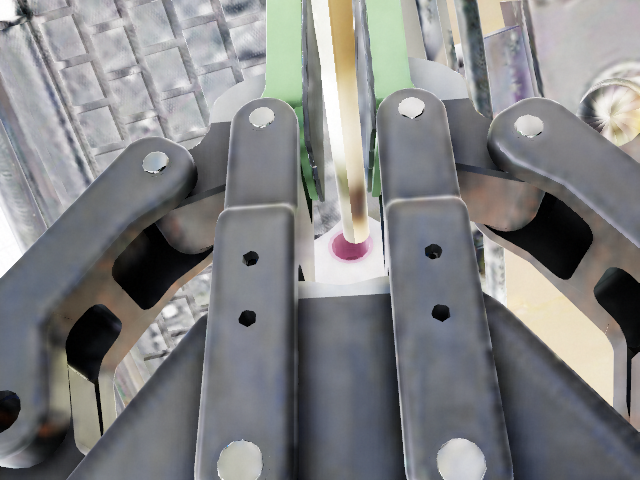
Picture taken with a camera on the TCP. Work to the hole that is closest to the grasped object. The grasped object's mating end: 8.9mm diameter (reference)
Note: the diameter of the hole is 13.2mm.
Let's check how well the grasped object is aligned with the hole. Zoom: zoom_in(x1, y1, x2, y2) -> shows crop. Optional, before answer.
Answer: zoom_in(290, 160, 410, 280)
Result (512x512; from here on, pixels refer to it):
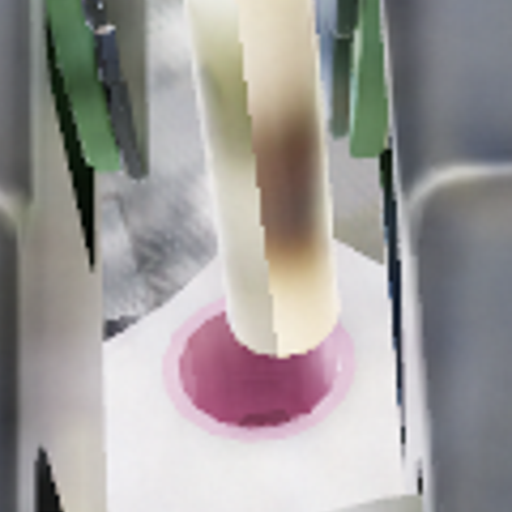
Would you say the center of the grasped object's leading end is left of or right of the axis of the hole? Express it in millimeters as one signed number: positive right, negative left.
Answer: 2
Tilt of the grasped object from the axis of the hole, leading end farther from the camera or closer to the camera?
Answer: farther
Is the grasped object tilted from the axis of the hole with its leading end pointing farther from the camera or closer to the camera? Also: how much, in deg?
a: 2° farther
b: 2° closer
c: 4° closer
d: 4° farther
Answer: d
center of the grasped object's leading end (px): [283, 311]
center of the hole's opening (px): [258, 364]
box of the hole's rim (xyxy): [178, 303, 338, 428]
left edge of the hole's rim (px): [177, 373]
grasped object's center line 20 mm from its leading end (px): [266, 150]
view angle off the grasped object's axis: 37°
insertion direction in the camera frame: [0.12, 0.63, 0.77]
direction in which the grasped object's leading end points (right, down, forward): [0.11, 0.58, 0.80]
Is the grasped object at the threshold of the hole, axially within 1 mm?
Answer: no
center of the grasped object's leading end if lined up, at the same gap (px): [252, 316]
